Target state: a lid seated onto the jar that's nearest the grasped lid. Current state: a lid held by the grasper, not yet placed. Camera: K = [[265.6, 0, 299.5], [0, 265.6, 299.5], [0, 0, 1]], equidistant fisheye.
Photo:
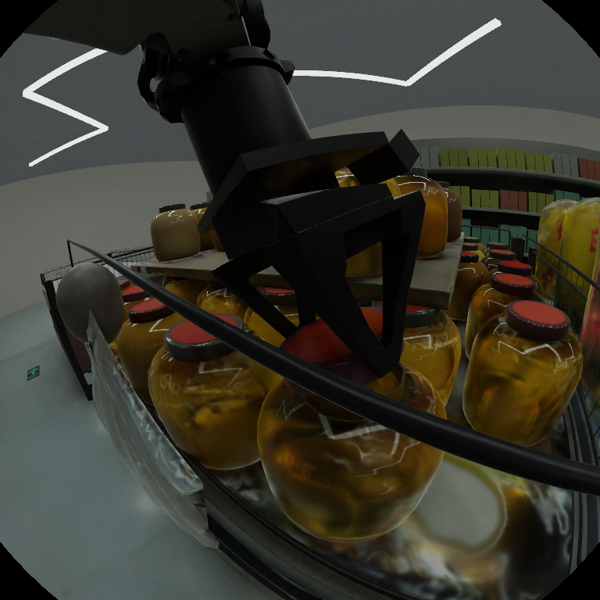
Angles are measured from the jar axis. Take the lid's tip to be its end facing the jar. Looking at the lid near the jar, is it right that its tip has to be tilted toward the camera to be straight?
No

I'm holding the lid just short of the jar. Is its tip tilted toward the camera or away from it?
Toward the camera.

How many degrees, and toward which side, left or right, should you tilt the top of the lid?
16 degrees, right

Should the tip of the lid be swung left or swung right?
It should be swung left.

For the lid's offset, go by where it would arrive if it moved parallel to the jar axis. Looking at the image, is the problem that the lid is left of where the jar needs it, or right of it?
It's left of it.

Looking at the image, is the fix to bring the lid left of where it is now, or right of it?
The fix is to bring it right.
